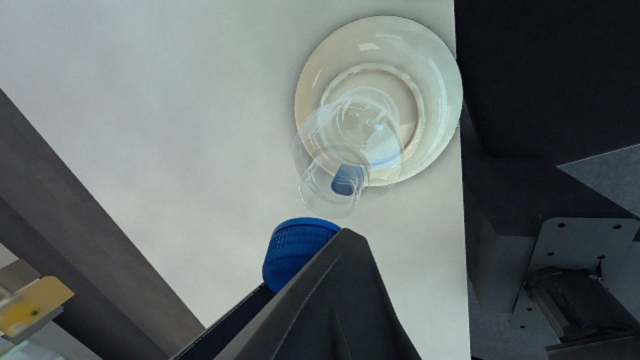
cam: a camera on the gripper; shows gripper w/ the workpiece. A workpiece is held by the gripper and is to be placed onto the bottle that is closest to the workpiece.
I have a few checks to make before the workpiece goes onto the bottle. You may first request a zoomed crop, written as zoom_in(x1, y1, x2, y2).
zoom_in(230, 120, 410, 300)
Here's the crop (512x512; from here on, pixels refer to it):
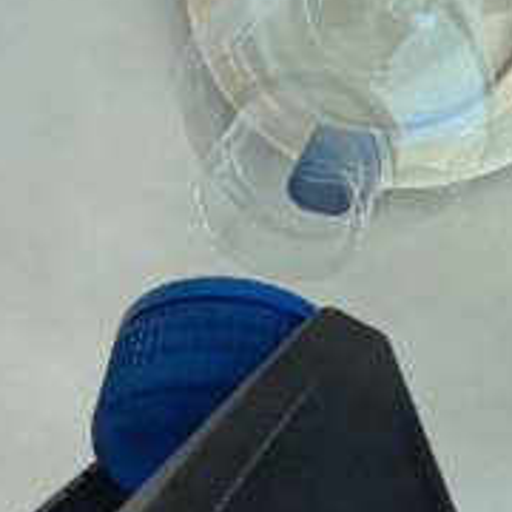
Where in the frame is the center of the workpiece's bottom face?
(230, 349)
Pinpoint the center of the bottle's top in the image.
(276, 211)
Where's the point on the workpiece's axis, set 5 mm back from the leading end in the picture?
(226, 382)
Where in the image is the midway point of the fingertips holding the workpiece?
(259, 373)
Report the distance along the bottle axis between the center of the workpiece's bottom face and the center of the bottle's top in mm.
14.4 mm
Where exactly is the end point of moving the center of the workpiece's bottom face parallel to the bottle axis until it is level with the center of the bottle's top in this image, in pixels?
(260, 285)
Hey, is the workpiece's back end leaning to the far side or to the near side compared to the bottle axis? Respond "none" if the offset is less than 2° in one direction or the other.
far side
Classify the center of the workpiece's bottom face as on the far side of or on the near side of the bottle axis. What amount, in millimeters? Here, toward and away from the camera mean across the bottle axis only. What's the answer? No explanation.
far side, 14.8 mm
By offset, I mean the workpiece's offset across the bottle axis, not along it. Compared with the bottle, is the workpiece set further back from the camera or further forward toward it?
Further back
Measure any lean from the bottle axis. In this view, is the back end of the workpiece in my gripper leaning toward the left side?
No
